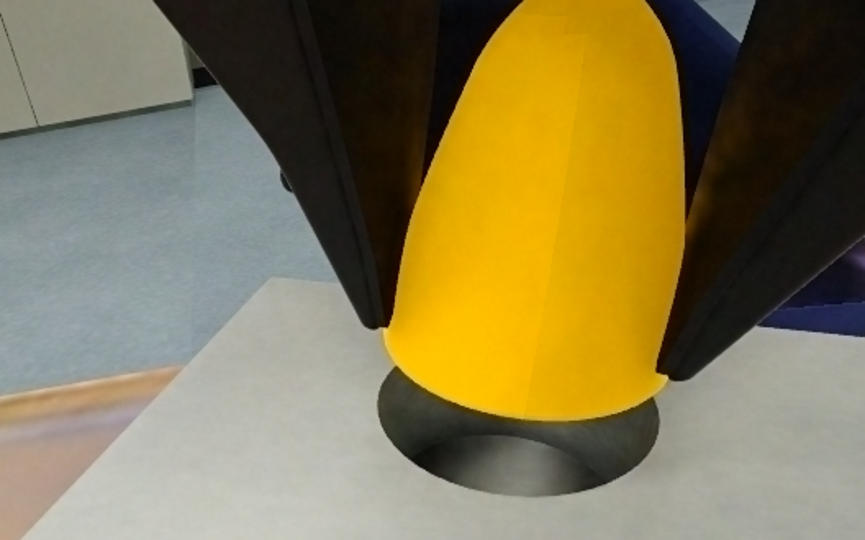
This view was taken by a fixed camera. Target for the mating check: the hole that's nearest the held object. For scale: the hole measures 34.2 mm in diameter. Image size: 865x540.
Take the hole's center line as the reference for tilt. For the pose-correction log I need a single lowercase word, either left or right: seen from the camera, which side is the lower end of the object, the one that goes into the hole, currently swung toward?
left
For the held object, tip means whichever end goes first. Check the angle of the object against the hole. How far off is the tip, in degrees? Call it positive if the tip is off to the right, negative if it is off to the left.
-4°
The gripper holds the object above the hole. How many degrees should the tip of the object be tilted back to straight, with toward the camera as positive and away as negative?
-3°
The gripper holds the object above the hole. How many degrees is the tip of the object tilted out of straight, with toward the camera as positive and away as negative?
+3°
